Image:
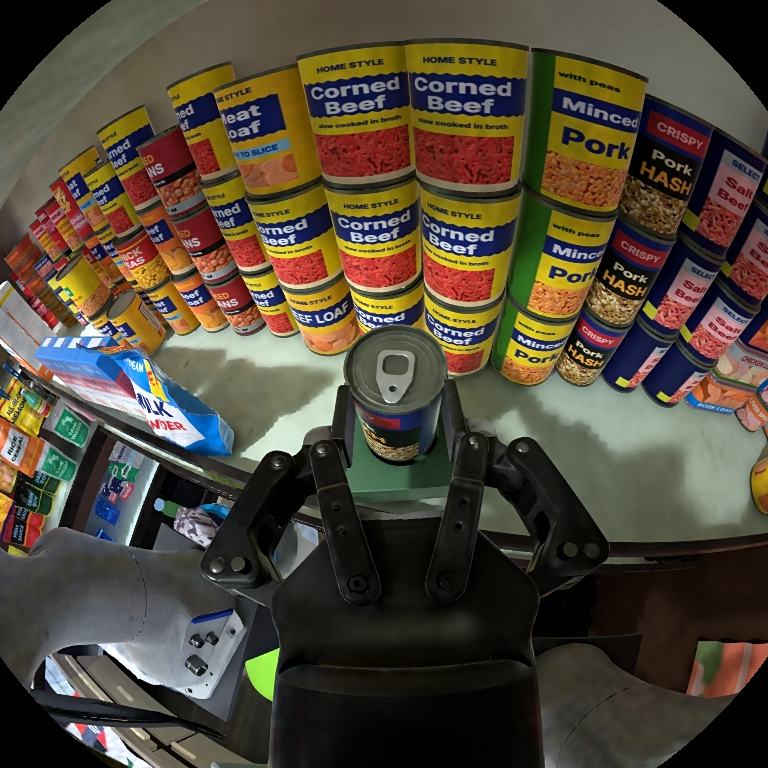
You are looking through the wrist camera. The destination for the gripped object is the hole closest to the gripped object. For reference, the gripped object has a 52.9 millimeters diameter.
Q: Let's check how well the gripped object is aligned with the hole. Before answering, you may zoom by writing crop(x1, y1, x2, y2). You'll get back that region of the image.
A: crop(320, 340, 490, 510)
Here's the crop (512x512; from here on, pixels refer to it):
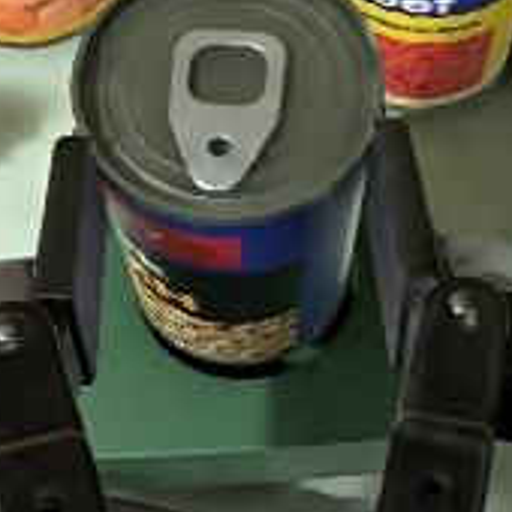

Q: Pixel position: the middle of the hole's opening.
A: (245, 272)

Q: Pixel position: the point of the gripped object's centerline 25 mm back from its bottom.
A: (237, 216)

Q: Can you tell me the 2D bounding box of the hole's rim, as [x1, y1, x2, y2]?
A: [134, 174, 358, 379]

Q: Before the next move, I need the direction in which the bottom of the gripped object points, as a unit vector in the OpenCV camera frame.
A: [0.07, 0.49, 0.87]

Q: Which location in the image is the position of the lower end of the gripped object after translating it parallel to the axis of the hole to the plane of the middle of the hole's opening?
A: (243, 272)

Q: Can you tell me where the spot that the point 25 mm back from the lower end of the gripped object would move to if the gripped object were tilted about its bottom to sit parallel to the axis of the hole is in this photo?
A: (231, 211)

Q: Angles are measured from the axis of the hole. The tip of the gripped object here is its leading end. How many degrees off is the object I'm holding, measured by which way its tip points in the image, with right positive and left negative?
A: -3°

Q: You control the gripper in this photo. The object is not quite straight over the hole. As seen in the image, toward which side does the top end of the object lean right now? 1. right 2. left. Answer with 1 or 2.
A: 1

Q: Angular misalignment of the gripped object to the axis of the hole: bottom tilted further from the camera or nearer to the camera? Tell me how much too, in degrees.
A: 3° further

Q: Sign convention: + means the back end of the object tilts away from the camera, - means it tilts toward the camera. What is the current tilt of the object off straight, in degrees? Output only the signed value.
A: -3

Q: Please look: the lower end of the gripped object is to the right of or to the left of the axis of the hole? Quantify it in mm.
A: 0.6 mm left
